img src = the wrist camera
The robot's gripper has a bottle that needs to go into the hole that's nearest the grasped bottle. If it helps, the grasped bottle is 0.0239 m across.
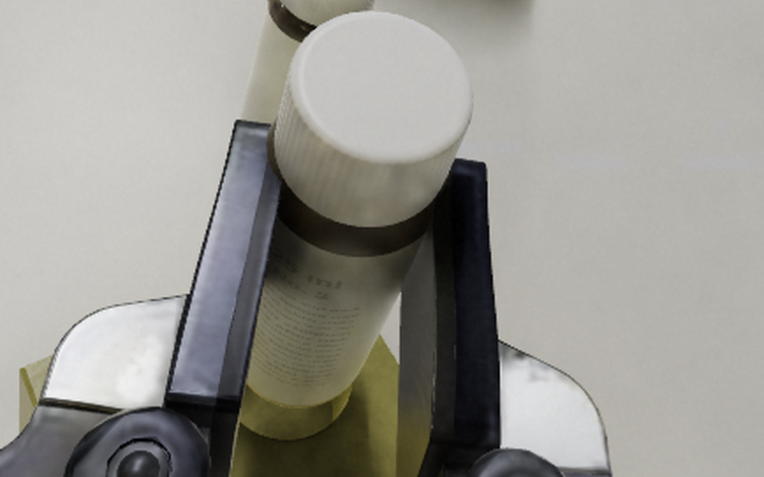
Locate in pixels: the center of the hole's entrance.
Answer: [286, 367]

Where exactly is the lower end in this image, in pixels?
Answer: [298, 339]

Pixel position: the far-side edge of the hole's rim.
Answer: [309, 309]

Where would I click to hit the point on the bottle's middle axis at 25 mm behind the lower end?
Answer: [318, 279]

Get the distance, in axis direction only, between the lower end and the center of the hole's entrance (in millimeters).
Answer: 10

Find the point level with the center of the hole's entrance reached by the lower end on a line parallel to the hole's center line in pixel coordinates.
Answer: [287, 365]

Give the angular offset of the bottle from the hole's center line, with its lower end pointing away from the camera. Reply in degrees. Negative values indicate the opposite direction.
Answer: 7.9

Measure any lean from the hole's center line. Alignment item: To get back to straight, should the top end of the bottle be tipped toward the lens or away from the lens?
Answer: The top end should be tipped 7.9° away from the lens.

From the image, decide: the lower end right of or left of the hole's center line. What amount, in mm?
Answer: 0 mm

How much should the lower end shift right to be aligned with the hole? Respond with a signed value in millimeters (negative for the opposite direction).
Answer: 0

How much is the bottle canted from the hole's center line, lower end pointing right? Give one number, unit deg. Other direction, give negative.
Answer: 1.5
